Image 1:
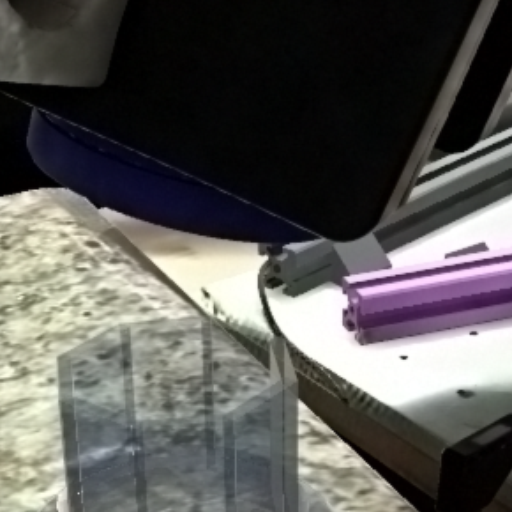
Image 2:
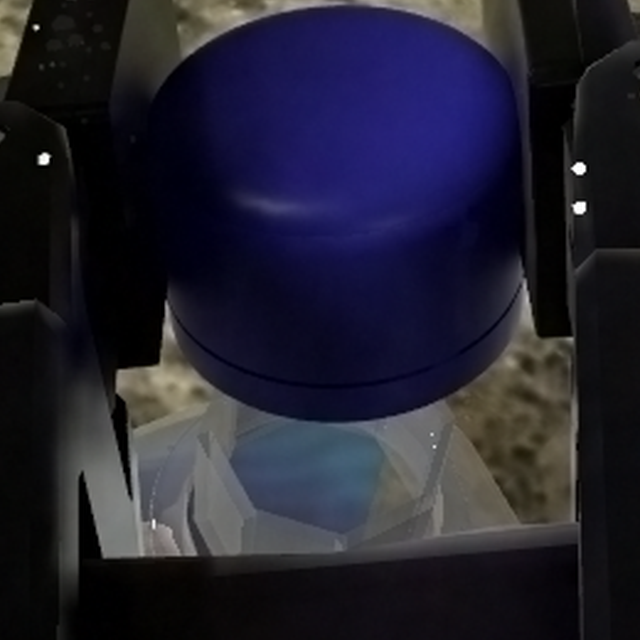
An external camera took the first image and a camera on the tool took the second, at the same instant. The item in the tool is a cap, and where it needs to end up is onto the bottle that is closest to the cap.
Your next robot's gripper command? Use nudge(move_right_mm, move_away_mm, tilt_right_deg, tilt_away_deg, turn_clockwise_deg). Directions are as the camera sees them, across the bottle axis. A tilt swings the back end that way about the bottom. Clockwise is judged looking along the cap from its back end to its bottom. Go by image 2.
nudge(0.5, -2.1, 11, -13, 0)
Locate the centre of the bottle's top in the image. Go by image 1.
[173, 368]
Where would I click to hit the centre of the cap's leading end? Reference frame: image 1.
[186, 177]
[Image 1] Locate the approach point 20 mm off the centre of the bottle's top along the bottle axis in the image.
[164, 167]
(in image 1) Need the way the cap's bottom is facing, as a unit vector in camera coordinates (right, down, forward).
[-0.19, 0.85, 0.49]
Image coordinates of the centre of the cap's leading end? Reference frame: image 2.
[346, 293]
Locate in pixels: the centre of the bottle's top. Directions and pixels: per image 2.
[328, 427]
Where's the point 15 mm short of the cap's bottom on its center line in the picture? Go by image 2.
[335, 149]
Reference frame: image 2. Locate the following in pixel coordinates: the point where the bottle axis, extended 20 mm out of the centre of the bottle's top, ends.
[349, 309]
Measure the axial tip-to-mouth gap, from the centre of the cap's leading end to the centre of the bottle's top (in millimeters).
19.2
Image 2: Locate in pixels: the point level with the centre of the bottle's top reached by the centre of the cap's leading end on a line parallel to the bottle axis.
[326, 406]
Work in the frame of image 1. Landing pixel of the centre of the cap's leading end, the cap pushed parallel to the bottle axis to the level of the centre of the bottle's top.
[194, 371]
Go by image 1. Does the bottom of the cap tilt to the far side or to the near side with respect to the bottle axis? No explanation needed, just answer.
Near side
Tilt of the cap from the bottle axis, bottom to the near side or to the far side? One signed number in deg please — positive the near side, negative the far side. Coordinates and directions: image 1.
+1.9
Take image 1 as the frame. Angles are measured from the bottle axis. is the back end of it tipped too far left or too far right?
right
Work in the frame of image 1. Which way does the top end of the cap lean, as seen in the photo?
Right
